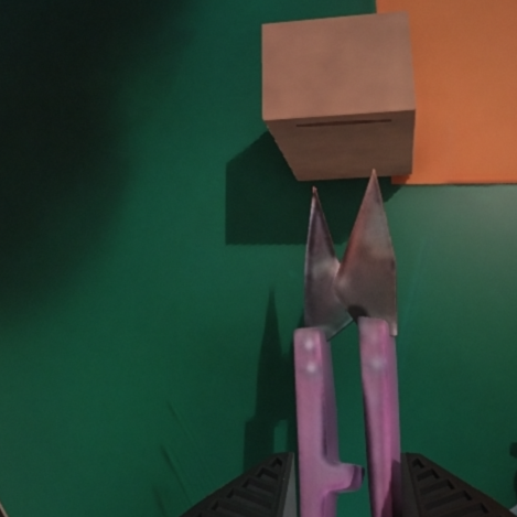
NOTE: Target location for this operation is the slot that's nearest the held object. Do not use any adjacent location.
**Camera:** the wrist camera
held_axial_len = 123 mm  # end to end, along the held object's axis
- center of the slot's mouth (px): (343, 122)
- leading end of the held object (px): (343, 178)
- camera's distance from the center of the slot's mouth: 20.1 cm
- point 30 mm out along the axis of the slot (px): (348, 223)
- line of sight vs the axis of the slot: 70°
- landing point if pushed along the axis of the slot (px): (341, 123)

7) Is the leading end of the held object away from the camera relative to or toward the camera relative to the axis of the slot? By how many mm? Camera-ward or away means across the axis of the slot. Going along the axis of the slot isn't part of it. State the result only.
away, 0.2 mm

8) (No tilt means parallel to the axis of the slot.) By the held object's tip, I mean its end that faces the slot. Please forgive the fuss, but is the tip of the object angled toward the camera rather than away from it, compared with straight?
No

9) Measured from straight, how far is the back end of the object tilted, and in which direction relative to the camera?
13°, toward the camera
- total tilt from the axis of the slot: 13°
